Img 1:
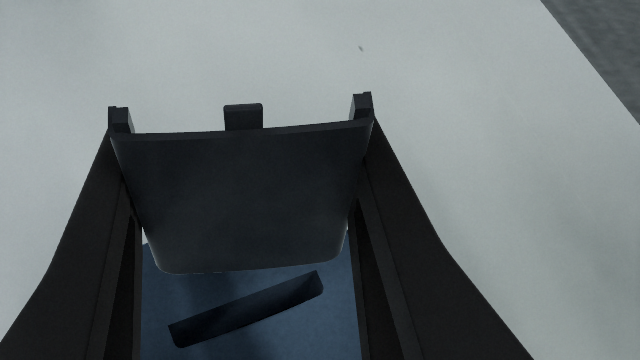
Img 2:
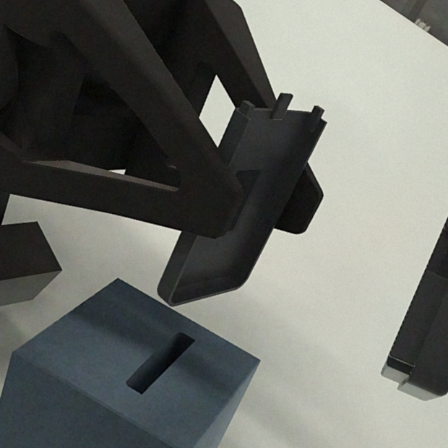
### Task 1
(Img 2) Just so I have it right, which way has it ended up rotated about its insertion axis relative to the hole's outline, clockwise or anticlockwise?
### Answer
Clockwise
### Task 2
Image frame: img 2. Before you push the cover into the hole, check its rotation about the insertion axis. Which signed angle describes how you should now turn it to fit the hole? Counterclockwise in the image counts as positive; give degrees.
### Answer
+17°
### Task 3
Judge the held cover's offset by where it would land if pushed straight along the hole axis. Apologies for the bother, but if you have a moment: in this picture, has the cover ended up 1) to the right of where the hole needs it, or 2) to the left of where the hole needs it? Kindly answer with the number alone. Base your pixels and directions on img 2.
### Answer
1
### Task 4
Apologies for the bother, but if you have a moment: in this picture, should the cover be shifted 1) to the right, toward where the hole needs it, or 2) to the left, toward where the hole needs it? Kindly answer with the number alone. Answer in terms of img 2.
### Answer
2
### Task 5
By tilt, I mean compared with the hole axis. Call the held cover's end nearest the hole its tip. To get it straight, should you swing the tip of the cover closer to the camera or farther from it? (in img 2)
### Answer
farther
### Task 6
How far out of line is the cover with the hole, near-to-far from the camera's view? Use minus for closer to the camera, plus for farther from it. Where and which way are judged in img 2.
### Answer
-1 mm
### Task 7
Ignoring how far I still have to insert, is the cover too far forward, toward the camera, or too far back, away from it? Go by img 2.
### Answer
It's too far forward.
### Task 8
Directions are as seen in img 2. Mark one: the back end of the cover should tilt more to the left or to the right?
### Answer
left
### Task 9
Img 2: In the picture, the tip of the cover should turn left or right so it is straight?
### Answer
right
